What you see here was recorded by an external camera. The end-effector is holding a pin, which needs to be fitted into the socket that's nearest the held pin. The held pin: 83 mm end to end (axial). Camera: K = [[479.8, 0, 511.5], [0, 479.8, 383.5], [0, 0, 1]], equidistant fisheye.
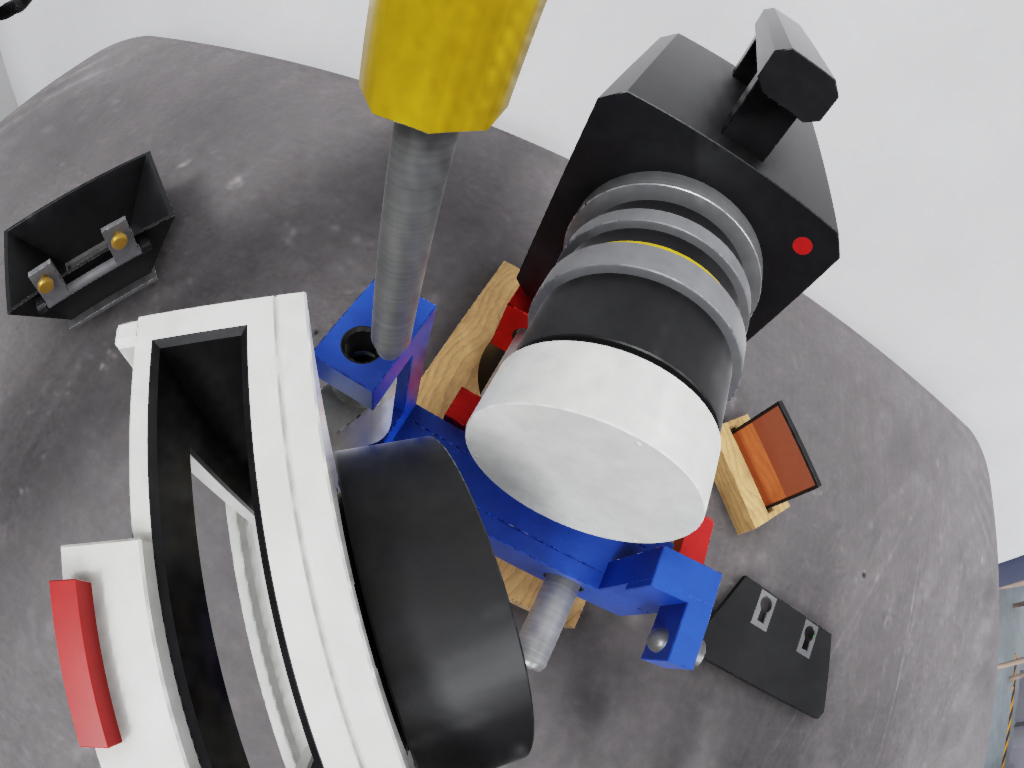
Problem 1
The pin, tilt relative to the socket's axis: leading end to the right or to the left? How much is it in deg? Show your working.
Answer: Leading end at (389, 351)
50 mm back along its center line: (431, 103)
If it were straight, that would be at (425, 100)
The difference has a component of 6.6 px to the right
At about 9.83 px/mm, that's 6.6 / 9.83 = 0.7 mm
Its back end leans asin(0.7 / 50) = 1° that way, so its leading end points to the left
Answer: 1° left
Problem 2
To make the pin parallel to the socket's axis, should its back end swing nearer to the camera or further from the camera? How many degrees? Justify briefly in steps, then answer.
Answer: Leading end at (389, 351)
50 mm back along its center line: (431, 103)
If it were straight, that would be at (425, 100)
The difference has a component of 3.1 px nearer to the camera
At about 4.61 px/mm, that's 3.1 / 4.61 = 0.7 mm
Its back end leans asin(0.7 / 50) = 1° that way, so its leading end points further from the camera
Answer: 1° further
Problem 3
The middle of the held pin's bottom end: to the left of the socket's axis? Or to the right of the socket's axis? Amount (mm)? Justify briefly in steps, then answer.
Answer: Leading end at (389, 351), socket at (362, 344)
Gap along the axis ≈ 11.6 mm
Pushed straight in, it lands at (386, 381)
Its miss has a component of 25.5 px to the right
Scale that way ≈ 4.81 px/mm
Offset = 25.5 / 4.81 = 5.3 mm
Answer: 5.3 mm right
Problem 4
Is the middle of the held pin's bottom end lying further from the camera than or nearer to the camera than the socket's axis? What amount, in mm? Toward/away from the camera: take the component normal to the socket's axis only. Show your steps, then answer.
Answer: Leading end at (389, 351), socket at (362, 344)
Gap along the axis ≈ 11.6 mm
Pushed straight in, it lands at (386, 381)
Its miss has a component of 35.5 px nearer to the camera
Scale that way ≈ 4.24 px/mm
Offset = 35.5 / 4.24 = 8.4 mm
Answer: 8.4 mm nearer
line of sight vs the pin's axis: 30°
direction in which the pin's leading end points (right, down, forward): [-0.28, 0.44, 0.85]
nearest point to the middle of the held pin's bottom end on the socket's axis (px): (362, 312)
